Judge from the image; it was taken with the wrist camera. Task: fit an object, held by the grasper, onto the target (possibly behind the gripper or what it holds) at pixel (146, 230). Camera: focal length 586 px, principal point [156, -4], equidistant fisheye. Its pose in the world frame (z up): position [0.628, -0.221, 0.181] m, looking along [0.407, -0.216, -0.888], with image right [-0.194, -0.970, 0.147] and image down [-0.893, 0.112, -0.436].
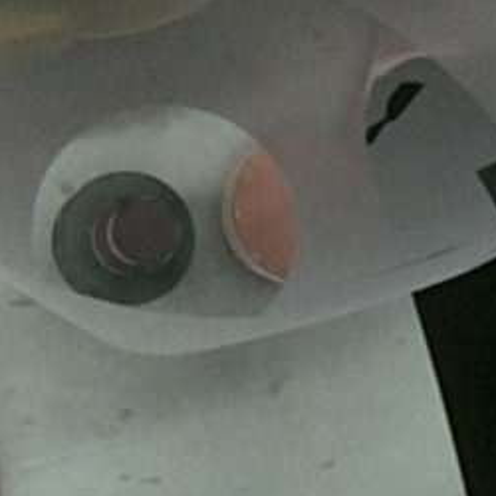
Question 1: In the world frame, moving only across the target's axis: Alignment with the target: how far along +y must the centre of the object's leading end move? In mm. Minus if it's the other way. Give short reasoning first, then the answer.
Move right ≈ -0.2 mm, along [-0.20, -0.98, 0.00]
Move down in the image ≈ -0.1 mm, along [-0.98, 0.20, 0.00]
y: -0.2 × -0.98 + -0.1 × 0.2 = 0.2 mm
Final answer: 0.2
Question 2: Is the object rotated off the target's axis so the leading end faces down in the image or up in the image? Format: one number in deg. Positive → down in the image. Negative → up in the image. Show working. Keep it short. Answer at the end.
Leading end at [165, 223]
50 mm back along its center line: [182, 116]
If it were straight, that would be at [241, 191]
The difference has a component of 75.8 px up in the image
At about 9.05 px/mm, that's 75.8 / 9.05 = 8.4 mm
Its rear end leans asin(8.4 / 50) = 10° that way, so its leading end points down in the image
Final answer: 10
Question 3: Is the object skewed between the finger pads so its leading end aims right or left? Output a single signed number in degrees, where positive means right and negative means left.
-1
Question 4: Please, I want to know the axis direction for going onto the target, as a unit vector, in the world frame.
[0.00, 0.00, -1.00]
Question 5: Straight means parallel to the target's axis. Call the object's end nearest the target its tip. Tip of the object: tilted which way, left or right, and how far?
7° to the right
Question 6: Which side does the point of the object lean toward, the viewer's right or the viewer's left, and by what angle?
The viewer's right, 7°
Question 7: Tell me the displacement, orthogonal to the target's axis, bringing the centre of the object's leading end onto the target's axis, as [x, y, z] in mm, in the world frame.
[0.1, 0.1, 0.0]
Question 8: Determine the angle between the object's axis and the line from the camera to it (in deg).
14°
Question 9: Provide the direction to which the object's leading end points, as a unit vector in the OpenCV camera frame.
[-0.02, 0.58, 0.81]
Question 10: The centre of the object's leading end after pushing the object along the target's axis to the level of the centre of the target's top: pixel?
[147, 230]
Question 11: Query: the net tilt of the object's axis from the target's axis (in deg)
12°
